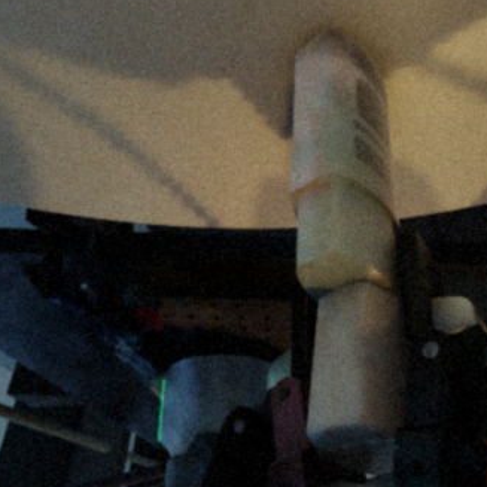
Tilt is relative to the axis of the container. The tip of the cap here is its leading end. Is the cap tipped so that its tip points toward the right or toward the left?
Its tip points toward the right.
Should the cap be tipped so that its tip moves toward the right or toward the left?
Its tip should move toward the left.
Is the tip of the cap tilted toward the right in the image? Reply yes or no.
yes
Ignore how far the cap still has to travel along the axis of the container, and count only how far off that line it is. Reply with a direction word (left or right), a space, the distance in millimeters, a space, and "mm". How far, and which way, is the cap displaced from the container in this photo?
right 7 mm
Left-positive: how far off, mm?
-7 mm
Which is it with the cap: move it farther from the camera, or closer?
Move it closer to the camera, 14 mm.
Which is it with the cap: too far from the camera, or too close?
Too far from the camera, 14 mm.
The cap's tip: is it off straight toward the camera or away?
Away, by 7°.
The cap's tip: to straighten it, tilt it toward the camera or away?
Toward, by 7°.
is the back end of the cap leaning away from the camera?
no
